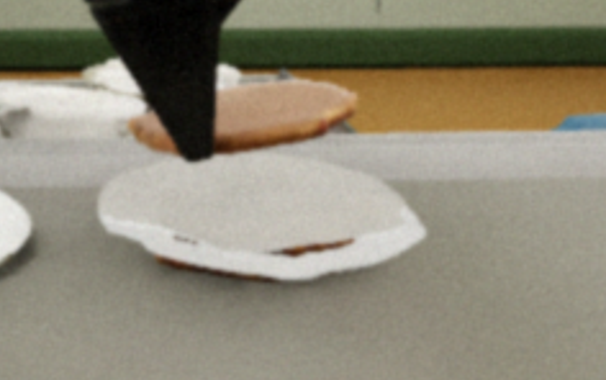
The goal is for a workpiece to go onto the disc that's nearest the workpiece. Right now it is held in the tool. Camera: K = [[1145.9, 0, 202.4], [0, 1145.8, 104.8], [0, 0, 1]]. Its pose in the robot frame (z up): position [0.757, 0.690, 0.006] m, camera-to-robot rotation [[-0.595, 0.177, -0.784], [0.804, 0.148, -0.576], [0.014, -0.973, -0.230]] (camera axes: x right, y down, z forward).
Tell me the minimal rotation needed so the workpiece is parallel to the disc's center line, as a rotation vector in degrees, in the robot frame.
[-8, -6, 0]
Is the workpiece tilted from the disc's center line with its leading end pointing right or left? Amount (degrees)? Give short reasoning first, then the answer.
Leading end at [241, 124]
10 mm back along its center line: [238, 101]
If it were straight, that would be at [242, 101]
The difference has a component of 4.0 px left
At about 2.37 px/mm, that's 4.0 / 2.37 = 1.7 mm
Its upper end leans asin(1.7 / 10) = 10° that way, so its leading end points right
Final answer: Right, 10°
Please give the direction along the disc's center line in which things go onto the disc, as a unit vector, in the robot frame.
[0.00, 0.00, -1.00]
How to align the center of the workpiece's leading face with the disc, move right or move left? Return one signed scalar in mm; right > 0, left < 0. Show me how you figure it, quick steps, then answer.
Leading end at [241, 124], disc at [251, 193]
Gap along the axis ≈ 28.8 mm
Pushed straight on, it lands at [240, 189]
Its miss has a component of 11.8 px left
Scale that way ≈ 2.35 px/mm
Offset = 11.8 / 2.35 = 5.0 mm
Final answer: 5.0
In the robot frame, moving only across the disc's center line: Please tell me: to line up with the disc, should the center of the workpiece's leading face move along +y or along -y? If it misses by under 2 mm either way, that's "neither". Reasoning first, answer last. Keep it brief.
Move right ≈ 5.0 mm, along [-0.56, 0.83, 0.00]
Move to the far side ≈ -6.2 mm, along [-0.83, -0.56, 0.00]
y: 5.0 × 0.83 + -6.2 × -0.56 = 7.6 mm
Final answer: +y
